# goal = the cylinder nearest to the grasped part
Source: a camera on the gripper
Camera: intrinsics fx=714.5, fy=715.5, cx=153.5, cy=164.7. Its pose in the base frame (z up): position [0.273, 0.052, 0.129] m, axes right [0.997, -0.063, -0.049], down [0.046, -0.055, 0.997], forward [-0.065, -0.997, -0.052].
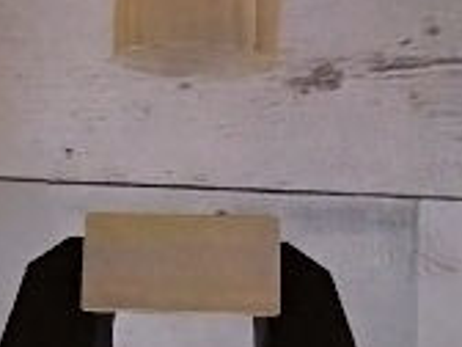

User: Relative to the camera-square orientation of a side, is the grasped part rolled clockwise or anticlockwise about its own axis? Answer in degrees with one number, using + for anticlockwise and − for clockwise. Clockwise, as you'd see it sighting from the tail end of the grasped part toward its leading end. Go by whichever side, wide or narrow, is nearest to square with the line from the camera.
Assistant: 1
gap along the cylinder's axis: 2.79 cm
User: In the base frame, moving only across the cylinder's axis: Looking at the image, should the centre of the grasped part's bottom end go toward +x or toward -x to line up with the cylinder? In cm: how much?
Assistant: 0.06 cm +x
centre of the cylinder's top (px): (194, 65)
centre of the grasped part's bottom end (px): (183, 225)
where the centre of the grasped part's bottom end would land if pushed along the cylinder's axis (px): (191, 62)
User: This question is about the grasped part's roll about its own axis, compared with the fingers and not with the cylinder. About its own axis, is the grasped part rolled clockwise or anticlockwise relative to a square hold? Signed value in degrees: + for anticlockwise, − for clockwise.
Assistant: 0
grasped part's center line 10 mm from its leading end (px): (182, 284)
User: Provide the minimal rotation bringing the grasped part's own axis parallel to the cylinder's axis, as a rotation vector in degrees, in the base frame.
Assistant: [8, -2, 0]
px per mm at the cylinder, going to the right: 5.7
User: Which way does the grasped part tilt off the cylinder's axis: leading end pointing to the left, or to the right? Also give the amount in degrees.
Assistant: 2 degrees left
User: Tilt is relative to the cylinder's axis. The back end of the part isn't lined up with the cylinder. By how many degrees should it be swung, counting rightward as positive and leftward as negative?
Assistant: -2°
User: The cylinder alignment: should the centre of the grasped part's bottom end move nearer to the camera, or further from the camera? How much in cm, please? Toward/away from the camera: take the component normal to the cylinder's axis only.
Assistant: Can't tell exactly from this view: somewhere between 0.60 cm nearer and 0.50 cm further. A closer look or another angle would help.
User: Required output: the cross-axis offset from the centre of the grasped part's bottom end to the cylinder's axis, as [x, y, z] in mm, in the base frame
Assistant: [0.6, -2.0, 0.0]
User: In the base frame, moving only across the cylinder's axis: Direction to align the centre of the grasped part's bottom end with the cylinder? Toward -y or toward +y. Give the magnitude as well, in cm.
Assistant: Hard to tell from this view: probably between 0.60 cm -y and 0.50 cm +y. I'd look again from closer, or from another side.
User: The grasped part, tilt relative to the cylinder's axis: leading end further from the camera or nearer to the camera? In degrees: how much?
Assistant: 9 degrees further
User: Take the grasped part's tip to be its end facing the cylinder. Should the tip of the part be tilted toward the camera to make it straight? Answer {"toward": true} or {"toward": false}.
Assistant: {"toward": true}
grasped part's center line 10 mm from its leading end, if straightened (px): (181, 284)
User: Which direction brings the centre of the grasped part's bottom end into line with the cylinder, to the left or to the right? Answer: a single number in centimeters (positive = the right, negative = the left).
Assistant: 0.06
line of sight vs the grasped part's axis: 83 degrees
